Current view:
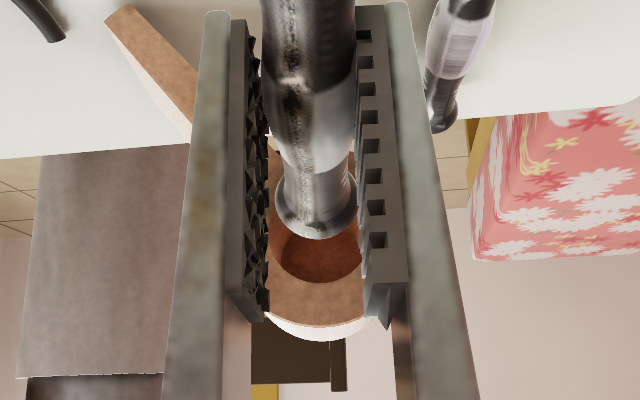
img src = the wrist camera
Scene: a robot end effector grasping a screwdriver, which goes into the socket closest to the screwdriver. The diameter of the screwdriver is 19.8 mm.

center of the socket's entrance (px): (319, 231)
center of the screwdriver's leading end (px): (317, 202)
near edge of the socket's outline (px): (323, 283)
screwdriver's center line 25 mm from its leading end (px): (315, 156)
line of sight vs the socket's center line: 14°
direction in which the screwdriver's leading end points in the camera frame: [0.02, 0.36, 0.93]
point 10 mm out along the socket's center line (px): (318, 220)
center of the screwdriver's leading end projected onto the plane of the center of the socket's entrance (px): (317, 203)
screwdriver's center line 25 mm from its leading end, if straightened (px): (315, 164)
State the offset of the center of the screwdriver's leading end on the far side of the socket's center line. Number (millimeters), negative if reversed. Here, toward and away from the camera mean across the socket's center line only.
7
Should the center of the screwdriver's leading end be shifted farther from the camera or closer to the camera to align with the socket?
closer
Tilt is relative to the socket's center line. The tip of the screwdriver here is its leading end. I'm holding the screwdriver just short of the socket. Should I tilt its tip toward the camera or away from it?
Away from the camera.
